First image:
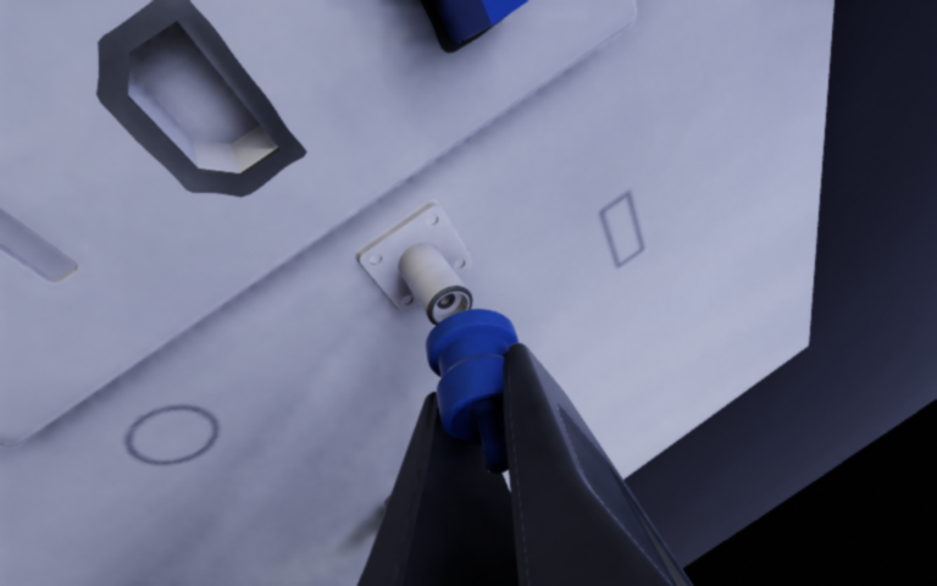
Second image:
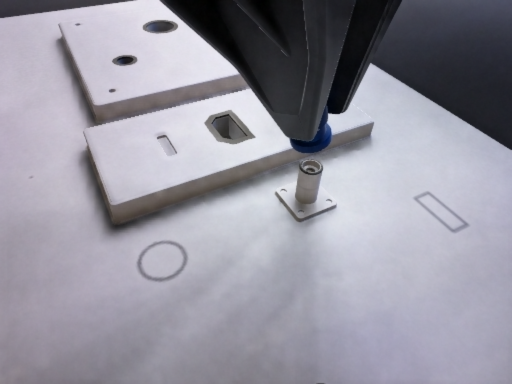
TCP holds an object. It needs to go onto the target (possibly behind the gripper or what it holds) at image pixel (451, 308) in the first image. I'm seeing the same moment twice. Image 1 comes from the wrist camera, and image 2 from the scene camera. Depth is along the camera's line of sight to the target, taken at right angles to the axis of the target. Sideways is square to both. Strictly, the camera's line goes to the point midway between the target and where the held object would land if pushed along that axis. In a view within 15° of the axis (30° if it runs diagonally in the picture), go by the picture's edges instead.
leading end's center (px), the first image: (470, 339)
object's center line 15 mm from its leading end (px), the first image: (489, 422)
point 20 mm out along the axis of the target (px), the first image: (507, 388)
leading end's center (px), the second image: (310, 139)
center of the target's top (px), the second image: (311, 165)
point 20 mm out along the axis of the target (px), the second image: (319, 117)
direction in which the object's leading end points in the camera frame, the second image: [0.22, 0.61, 0.76]
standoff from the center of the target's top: 10.1 mm
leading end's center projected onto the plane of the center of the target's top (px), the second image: (307, 162)
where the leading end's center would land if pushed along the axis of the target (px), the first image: (444, 301)
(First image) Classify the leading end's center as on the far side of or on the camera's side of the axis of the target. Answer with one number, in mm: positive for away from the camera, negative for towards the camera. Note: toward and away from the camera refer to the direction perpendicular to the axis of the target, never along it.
-2.2
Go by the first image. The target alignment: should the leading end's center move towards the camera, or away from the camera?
away
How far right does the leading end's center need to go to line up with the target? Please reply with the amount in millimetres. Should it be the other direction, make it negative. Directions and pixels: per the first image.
0.3
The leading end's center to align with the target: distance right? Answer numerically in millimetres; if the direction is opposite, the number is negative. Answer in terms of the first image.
0.3
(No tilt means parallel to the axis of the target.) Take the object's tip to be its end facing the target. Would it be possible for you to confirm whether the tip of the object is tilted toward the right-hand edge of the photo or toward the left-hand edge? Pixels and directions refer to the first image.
It is tilted toward the right-hand edge.
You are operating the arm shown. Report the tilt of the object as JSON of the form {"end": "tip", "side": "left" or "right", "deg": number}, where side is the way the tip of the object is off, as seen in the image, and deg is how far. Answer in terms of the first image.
{"end": "tip", "side": "right", "deg": 16}
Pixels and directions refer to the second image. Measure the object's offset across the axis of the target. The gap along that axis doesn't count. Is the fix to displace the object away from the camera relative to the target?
No
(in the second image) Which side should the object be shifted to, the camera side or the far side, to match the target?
The camera side, 1.5 mm.
